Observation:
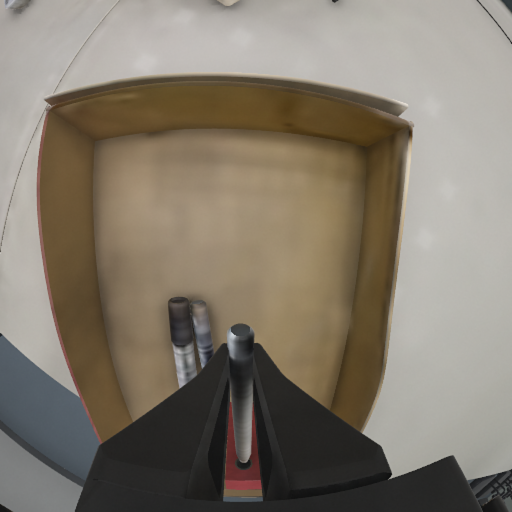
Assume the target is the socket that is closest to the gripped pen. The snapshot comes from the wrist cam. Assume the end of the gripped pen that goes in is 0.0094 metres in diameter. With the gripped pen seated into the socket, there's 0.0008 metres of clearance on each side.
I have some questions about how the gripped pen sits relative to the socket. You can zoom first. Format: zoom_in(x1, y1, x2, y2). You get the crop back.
zoom_in(190, 410, 290, 510)
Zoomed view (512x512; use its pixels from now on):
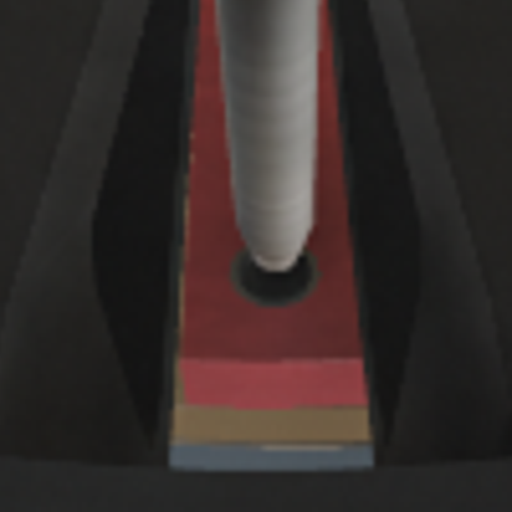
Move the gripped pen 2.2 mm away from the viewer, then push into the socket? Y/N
No. That move goes the wrong way. Tilt the gripped pen's back end 13° away from the viewer, pivoting on its leading end. Shift the gripped pen 2.2 mm toward the viewer. Then guide it straight in.
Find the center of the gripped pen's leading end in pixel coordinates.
(275, 255)
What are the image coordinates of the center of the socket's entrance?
(274, 272)
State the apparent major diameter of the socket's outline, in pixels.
74
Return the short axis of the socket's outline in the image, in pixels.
56
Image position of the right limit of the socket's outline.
(312, 271)
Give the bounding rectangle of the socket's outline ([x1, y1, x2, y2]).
[237, 244, 311, 300]
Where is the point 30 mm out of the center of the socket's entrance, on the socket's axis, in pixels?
(270, 164)
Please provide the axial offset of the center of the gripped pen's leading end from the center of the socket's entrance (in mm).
1.7
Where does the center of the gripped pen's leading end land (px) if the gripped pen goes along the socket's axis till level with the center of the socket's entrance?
(276, 261)
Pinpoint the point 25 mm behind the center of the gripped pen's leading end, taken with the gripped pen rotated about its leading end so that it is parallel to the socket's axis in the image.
(272, 165)
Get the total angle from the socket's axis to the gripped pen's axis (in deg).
13
